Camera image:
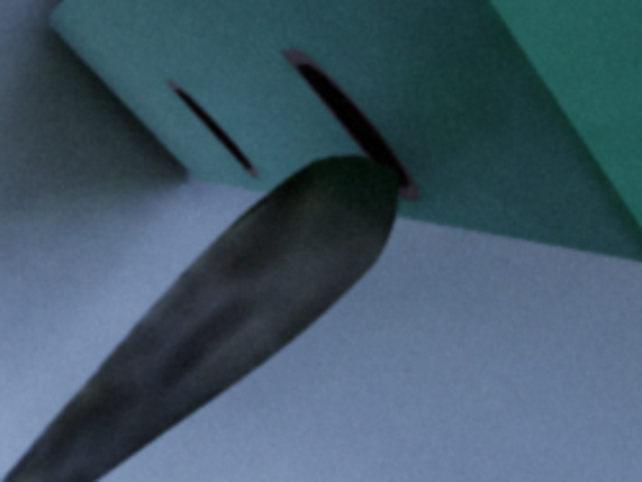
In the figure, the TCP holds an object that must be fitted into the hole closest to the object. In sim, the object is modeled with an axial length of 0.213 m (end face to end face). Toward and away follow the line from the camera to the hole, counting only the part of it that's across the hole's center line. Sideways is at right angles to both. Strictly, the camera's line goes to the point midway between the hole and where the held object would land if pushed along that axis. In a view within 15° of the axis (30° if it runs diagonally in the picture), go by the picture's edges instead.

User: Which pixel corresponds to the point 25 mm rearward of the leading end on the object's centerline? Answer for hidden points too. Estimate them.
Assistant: (245, 301)
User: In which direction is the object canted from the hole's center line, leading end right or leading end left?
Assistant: right
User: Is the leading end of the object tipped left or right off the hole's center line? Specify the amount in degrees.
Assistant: 5 deg right
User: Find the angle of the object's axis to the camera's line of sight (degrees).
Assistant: 67
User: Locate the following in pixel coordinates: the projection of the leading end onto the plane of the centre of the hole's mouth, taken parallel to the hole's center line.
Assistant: (405, 160)
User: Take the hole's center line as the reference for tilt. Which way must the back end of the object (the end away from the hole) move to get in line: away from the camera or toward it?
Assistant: Away from the camera
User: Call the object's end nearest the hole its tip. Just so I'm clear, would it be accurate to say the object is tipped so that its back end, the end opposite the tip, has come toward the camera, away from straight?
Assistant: Yes
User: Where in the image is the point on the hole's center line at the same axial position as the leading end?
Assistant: (347, 141)
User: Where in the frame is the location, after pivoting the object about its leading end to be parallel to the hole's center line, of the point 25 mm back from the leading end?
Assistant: (252, 312)
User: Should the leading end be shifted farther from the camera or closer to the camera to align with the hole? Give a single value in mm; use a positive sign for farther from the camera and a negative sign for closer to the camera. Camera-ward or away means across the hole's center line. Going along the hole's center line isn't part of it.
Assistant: +2
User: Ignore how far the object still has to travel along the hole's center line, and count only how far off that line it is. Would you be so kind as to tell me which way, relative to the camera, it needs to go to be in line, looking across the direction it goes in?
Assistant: Away from the camera
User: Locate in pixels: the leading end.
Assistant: (392, 173)
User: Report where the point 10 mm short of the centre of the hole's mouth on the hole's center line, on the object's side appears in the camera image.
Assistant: (302, 188)
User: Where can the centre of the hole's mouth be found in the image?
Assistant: (359, 128)
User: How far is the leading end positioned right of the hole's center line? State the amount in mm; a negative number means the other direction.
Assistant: +8
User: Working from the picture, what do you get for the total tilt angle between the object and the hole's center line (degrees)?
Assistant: 8
